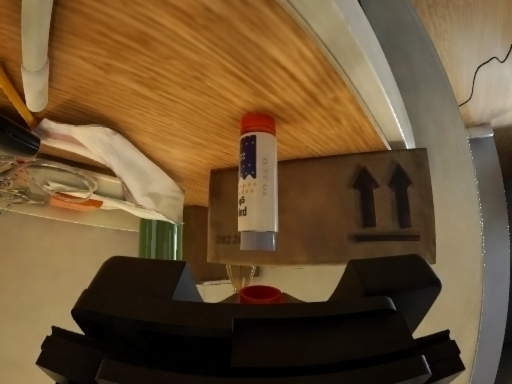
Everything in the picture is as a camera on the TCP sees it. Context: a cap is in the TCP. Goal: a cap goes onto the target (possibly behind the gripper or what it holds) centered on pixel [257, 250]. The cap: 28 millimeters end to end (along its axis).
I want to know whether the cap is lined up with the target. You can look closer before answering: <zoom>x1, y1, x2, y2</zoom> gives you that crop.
<zoom>220, 220, 320, 320</zoom>
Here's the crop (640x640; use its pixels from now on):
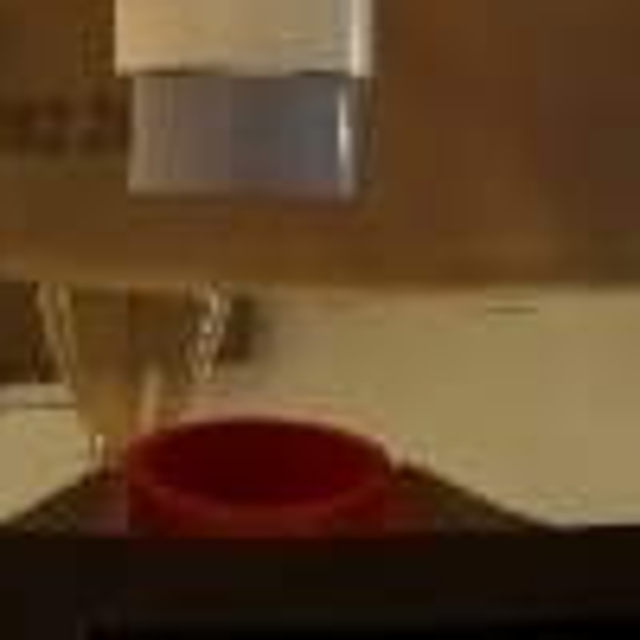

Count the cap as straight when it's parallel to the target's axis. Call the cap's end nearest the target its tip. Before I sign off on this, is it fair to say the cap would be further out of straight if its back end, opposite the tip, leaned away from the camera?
Yes

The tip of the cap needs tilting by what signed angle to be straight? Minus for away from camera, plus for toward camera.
-12°
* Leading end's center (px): (258,461)
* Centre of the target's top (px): (242,193)
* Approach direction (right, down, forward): [0.02, -0.97, 0.22]
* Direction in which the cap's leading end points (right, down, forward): [0.02, -1.00, 0.02]
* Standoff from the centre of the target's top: 27 mm
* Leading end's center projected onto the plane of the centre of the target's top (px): (264,194)
